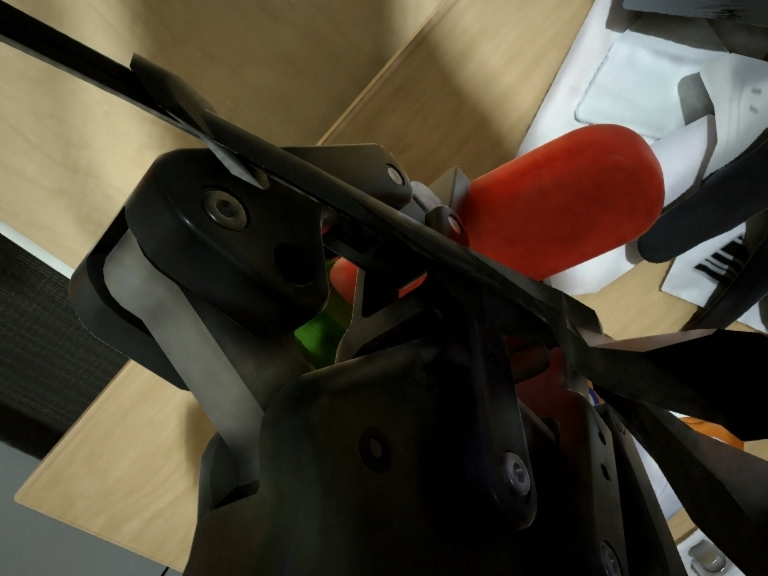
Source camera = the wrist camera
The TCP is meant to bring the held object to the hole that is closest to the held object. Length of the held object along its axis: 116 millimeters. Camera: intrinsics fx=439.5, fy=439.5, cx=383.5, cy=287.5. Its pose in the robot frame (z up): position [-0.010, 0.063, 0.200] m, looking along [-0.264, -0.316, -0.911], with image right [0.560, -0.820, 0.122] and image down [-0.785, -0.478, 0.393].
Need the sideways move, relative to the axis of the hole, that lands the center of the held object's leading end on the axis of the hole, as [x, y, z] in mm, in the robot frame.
[-15.6, 6.3, 25.8]

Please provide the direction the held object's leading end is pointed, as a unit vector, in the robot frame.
[-0.79, 0.17, -0.59]

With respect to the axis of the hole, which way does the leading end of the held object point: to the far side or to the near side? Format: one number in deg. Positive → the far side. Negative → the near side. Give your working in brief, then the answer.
If it were straight, the held object would be seen about 47° from end-on
It's seen about 43° from end-on
Its back end leans 47 - 43 = 4° to the near side, so its leading end points to the far side
Answer: 4

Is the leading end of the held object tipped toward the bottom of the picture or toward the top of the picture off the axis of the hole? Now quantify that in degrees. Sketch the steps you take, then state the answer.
Leading end at (366, 297)
50 mm back along its center line: (454, 256)
If it were straight, that would be at (458, 252)
The difference has a component of 2.1 px toward the bottom of the picture
At about 2.8 px/mm, that's 2.1 / 2.8 = 0.8 mm
Its back end leans asin(0.8 / 50) = 1° that way, so its leading end points toward the top of the picture
Answer: up, 1 degree

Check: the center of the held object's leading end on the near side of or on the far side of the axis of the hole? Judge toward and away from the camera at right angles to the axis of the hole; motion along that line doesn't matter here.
far side

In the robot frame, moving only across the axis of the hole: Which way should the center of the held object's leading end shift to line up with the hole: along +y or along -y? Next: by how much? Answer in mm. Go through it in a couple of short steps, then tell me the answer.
Move toward the bottom of the picture ≈ 14.2 mm, along [-0.48, -0.76, 0.45]
Move to the far side ≈ -27.4 mm, along [0.32, -0.62, -0.71]
y: 14.2 × -0.76 + -27.4 × -0.62 = 6.2 mm
Answer: +y, 6.2 mm
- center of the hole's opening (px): (333, 350)
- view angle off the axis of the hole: 40 degrees
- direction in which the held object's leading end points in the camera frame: [-0.65, 0.30, 0.70]
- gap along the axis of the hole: 1.6 mm
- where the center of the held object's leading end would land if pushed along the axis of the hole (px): (364, 298)
